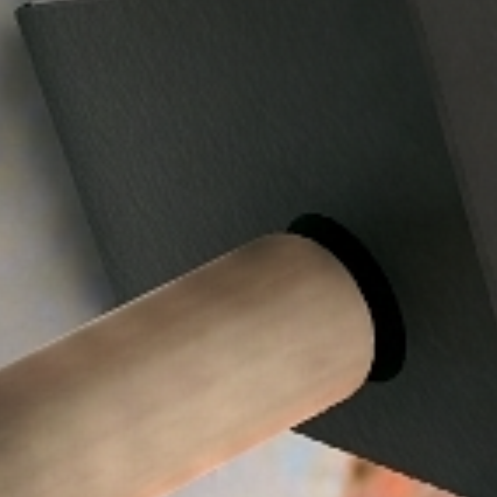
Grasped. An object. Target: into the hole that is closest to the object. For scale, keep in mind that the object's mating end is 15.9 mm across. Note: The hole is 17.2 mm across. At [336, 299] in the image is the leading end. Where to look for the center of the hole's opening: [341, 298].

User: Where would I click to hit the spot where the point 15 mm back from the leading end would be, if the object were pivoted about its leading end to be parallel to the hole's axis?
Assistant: [200, 370]

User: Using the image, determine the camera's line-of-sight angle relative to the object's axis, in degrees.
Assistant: 58

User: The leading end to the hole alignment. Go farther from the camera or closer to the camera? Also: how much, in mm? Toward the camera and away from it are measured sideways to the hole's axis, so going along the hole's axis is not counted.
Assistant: 3.2 mm farther

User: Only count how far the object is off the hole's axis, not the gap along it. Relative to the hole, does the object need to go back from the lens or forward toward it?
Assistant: Back from the lens, 3.2 mm.

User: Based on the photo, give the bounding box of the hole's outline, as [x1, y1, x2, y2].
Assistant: [283, 212, 406, 382]

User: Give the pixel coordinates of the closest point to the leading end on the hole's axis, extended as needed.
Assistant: [322, 308]

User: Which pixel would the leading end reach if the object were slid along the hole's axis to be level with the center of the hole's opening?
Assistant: [356, 288]

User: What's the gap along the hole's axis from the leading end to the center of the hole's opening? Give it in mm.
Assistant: 2.3 mm

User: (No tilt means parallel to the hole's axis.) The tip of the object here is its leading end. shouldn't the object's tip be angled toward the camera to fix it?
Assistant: yes
